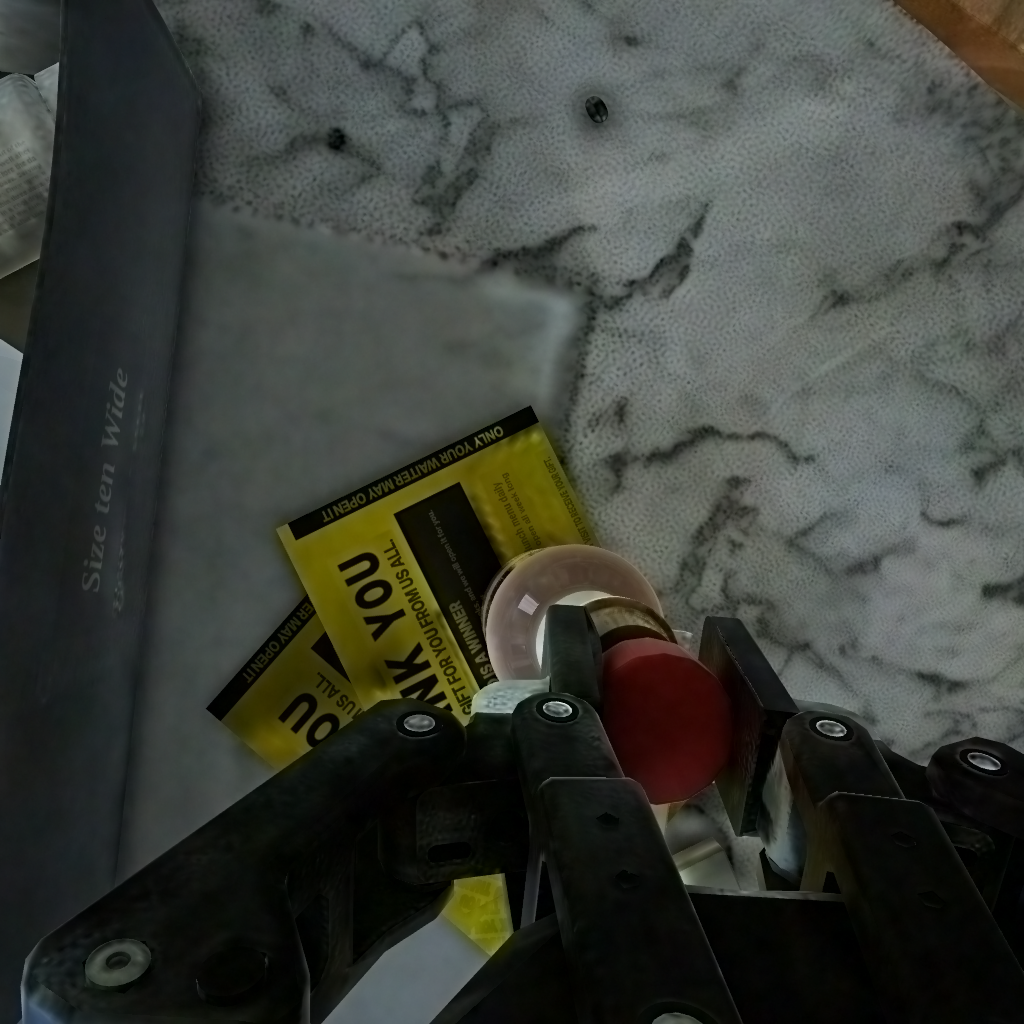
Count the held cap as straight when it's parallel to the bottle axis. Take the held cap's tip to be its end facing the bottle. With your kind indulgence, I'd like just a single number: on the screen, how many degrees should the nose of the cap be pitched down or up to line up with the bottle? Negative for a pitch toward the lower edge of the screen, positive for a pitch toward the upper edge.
-6°
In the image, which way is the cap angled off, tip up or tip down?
Tip up
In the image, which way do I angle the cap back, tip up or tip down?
Tip down
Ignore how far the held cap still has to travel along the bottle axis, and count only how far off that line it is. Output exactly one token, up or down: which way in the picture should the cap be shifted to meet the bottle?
up
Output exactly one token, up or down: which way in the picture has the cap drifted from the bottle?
down
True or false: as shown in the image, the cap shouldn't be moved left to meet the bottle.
False
